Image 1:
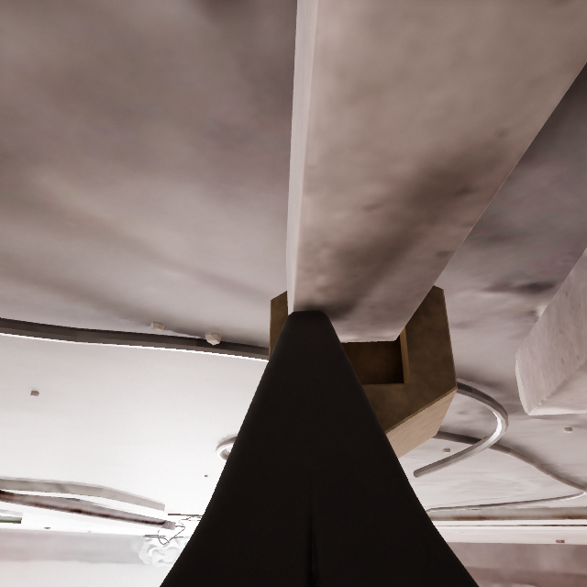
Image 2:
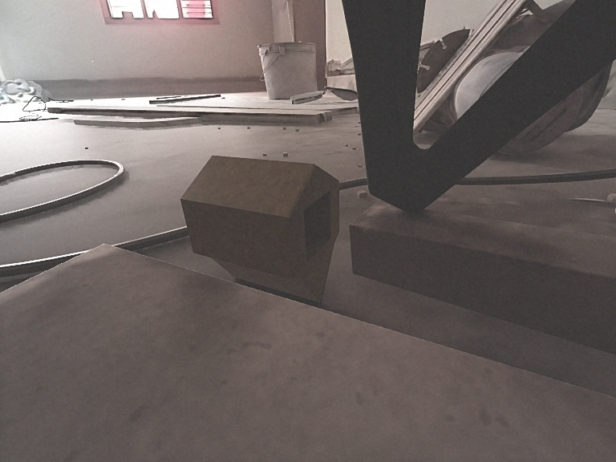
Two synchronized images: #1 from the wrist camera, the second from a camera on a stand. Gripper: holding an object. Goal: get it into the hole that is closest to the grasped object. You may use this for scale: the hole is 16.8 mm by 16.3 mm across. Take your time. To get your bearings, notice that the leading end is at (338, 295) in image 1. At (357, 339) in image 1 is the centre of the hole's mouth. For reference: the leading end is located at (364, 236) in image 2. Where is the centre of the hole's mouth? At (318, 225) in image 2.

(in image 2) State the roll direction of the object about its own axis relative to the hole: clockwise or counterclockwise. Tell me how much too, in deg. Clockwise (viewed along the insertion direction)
2 deg counterclockwise

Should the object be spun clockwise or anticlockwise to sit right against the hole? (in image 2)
clockwise

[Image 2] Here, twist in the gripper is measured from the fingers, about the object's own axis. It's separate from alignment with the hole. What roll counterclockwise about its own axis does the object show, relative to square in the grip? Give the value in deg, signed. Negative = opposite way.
0

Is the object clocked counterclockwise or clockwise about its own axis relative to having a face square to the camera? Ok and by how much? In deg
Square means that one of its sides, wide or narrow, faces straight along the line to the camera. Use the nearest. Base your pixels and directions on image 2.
32 deg counterclockwise

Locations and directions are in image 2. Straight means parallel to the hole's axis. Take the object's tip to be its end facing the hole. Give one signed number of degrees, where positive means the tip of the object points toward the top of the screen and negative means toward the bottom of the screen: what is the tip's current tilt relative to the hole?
2

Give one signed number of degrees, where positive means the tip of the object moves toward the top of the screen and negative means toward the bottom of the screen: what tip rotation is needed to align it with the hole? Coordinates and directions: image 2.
-2

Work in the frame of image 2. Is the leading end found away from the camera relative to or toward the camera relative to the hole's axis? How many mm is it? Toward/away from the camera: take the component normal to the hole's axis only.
3 mm away

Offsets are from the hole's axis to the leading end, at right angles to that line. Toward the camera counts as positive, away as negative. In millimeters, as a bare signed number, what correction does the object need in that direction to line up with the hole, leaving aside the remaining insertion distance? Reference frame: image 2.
3

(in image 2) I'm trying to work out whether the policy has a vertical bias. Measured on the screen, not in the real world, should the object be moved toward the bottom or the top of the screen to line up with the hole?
Top

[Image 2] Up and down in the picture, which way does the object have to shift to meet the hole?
Up

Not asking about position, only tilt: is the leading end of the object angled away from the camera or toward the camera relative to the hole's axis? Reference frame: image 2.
Away

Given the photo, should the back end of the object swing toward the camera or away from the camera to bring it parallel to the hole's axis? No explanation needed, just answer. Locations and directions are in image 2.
Away
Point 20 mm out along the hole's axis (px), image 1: (351, 287)
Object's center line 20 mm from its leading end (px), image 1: (358, 229)
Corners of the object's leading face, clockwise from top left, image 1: (285, 252), (384, 250), (395, 342), (289, 344)
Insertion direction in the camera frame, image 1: [0.15, 0.45, 0.88]
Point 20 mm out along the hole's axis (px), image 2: (386, 237)
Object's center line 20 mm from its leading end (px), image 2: (435, 253)
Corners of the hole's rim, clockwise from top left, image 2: (303, 210), (329, 190), (330, 237), (306, 263)
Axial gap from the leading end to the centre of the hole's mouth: 13 mm
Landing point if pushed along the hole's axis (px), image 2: (322, 229)
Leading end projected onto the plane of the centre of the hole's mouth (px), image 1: (344, 328)

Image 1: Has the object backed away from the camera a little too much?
Yes

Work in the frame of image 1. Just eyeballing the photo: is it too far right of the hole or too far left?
It's too far left.

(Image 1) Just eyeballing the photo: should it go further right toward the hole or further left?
It should go further right.
